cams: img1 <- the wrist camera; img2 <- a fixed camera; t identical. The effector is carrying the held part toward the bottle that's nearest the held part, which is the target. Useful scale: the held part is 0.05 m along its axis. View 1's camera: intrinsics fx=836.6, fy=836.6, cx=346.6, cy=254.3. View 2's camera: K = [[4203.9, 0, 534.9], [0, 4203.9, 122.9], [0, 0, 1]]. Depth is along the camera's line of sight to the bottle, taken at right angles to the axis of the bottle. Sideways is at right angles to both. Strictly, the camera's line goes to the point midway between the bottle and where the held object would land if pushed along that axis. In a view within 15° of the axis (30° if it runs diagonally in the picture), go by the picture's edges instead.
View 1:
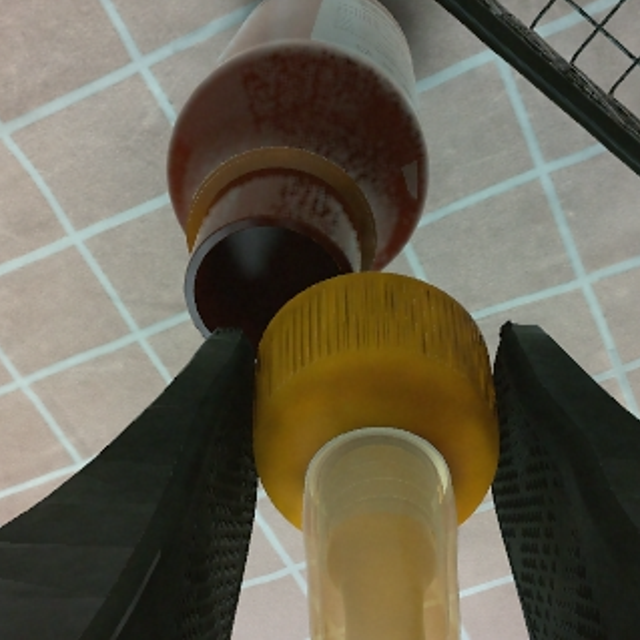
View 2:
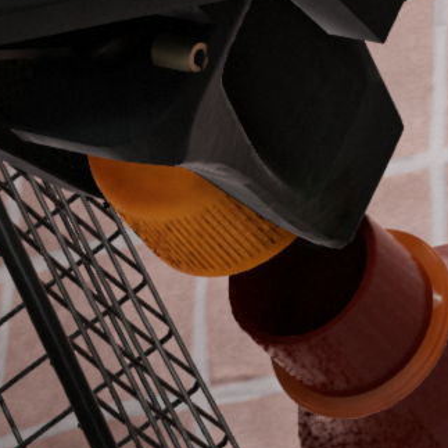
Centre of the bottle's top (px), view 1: [270, 296]
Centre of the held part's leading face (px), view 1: [372, 372]
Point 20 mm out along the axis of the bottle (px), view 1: [253, 378]
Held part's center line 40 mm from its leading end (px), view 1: [380, 612]
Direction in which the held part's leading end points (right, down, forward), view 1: [0.01, -0.46, 0.89]
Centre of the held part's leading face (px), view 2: [237, 178]
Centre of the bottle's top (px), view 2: [301, 268]
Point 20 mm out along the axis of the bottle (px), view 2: [233, 209]
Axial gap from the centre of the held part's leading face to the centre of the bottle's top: 3.9 mm
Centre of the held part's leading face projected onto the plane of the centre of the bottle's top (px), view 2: [250, 190]
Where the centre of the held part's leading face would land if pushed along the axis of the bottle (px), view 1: [372, 356]
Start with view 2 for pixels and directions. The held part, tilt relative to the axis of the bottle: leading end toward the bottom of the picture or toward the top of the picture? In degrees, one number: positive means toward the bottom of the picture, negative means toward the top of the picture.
1
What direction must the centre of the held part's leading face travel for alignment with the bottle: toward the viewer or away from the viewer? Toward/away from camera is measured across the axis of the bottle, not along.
Toward
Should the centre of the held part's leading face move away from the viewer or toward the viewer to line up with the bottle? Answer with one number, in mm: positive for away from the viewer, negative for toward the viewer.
-16.8
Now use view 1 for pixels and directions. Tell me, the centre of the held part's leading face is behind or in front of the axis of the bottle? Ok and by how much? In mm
Behind, 8.4 mm
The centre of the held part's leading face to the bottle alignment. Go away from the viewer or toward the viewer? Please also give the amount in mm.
Toward, 8.4 mm
